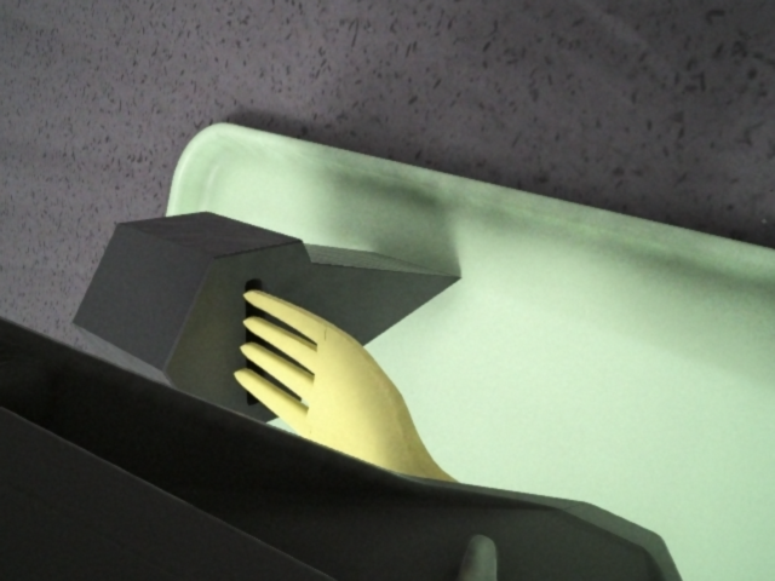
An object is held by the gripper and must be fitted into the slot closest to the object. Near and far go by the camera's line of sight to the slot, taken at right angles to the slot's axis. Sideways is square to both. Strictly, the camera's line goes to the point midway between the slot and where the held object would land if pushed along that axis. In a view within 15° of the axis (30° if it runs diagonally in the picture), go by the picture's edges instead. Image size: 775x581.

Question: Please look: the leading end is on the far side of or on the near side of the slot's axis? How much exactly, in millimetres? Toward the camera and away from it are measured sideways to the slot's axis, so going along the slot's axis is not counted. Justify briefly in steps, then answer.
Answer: Leading end at (245, 333), slot at (260, 341)
Gap along the axis ≈ 2.3 mm
Pushed straight in, it lands at (237, 330)
Its miss has a component of 25.0 px to the near side
Scale that way ≈ 3.45 px/mm
Offset = 25.0 / 3.45 = 7.2 mm
So: 7.2 mm to the near side
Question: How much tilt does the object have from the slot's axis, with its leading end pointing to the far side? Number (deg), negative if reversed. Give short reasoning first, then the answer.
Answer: Leading end at (245, 333)
50 mm back along its center line: (440, 457)
If it were straight, that would be at (443, 420)
The difference has a component of 15.5 px to the far side
At about 2.96 px/mm, that's 15.5 / 2.96 = 5.2 mm
Its back end leans asin(5.2 / 50) = 6° that way, so its leading end points to the near side
So: -6
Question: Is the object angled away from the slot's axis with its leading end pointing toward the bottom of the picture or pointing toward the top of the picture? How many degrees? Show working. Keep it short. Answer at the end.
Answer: Leading end at (245, 333)
50 mm back along its center line: (440, 457)
If it were straight, that would be at (443, 420)
The difference has a component of 36.1 px toward the bottom of the picture
At about 6.12 px/mm, that's 36.1 / 6.12 = 5.9 mm
Its back end leans asin(5.9 / 50) = 7° that way, so its leading end points toward the top of the picture
So: 7° up
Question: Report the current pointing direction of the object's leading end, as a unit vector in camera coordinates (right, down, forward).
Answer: [-0.76, -0.39, 0.53]
